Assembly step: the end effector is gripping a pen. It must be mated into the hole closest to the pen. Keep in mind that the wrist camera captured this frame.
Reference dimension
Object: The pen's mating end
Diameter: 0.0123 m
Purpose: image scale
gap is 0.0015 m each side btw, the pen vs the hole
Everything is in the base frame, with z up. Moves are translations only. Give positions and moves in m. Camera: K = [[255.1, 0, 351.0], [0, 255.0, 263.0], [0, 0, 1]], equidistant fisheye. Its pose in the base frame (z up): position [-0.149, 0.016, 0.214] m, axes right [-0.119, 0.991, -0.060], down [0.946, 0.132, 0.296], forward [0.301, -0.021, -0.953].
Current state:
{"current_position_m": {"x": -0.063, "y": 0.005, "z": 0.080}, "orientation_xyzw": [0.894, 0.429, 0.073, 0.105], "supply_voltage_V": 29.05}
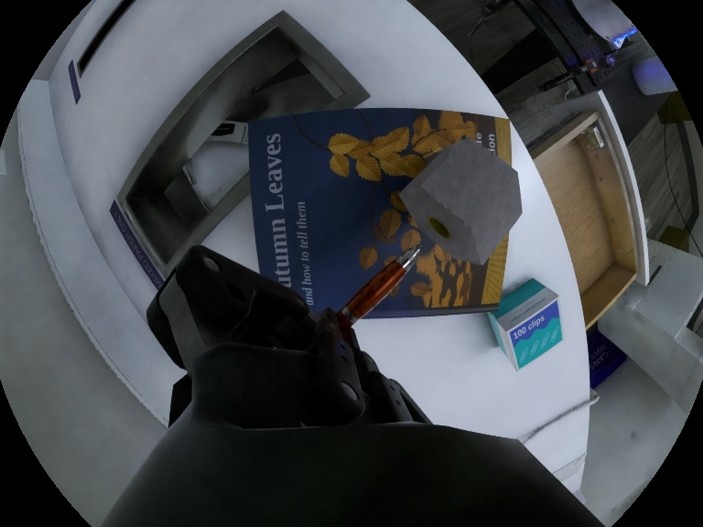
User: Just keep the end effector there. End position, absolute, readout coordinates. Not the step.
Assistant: {"x": -0.063, "y": 0.005, "z": 0.080}
